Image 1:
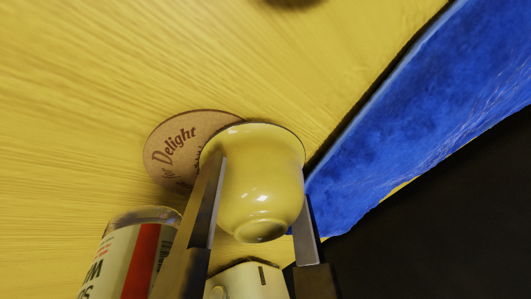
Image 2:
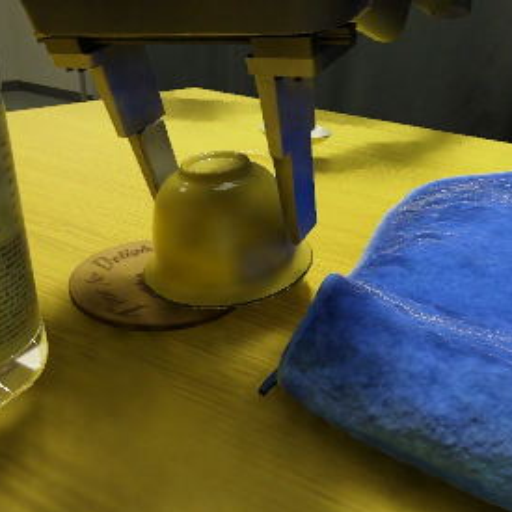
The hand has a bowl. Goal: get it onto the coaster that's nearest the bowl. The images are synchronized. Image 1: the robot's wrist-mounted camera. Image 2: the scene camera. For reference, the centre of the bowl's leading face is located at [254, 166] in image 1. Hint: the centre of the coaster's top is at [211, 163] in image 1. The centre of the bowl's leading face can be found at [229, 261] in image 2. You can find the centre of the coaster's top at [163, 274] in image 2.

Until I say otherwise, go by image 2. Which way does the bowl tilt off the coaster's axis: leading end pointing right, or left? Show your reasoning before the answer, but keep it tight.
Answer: Leading end at [229, 261]
50 mm back along its center line: [216, 173]
If it were straight, that would be at [232, 171]
The difference has a component of 16.1 px left
At about 2.04 px/mm, that's 16.1 / 2.04 = 7.9 mm
Its tail end leans asin(7.9 / 50) = 9° that way, so its leading end points right
Final answer: Right
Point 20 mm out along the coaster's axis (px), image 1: [212, 181]
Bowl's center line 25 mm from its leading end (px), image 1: [256, 190]
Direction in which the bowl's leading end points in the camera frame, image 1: [-0.14, -0.66, 0.74]
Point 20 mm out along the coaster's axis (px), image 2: [162, 241]
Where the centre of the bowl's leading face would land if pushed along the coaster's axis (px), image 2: [228, 277]
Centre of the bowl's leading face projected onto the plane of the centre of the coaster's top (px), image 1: [251, 158]
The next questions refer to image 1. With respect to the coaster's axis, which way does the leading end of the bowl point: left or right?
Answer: Right
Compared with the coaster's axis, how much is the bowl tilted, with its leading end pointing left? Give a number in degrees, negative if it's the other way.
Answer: -9
